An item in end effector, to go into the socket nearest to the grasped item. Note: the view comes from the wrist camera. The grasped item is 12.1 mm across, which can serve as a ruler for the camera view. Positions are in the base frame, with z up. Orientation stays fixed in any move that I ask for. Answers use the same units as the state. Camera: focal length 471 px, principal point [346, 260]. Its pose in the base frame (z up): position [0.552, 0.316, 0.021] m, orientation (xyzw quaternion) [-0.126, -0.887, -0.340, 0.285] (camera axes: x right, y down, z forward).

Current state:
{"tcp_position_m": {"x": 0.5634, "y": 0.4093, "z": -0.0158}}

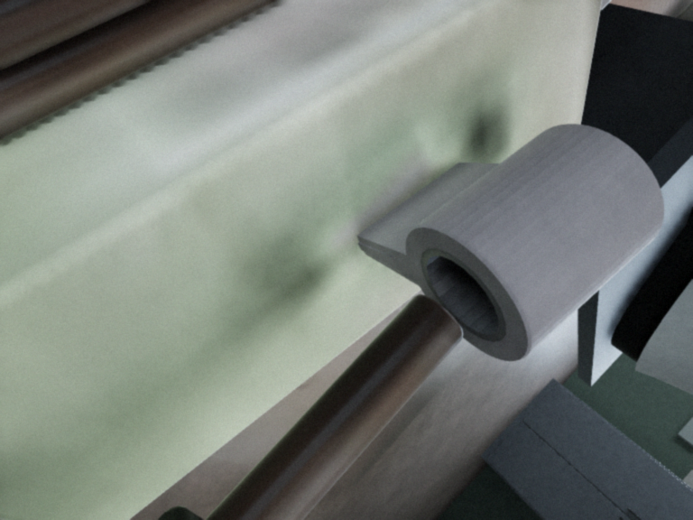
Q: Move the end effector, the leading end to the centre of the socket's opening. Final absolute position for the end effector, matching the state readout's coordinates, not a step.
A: {"x": 0.5617, "y": 0.4030, "z": -0.0134}
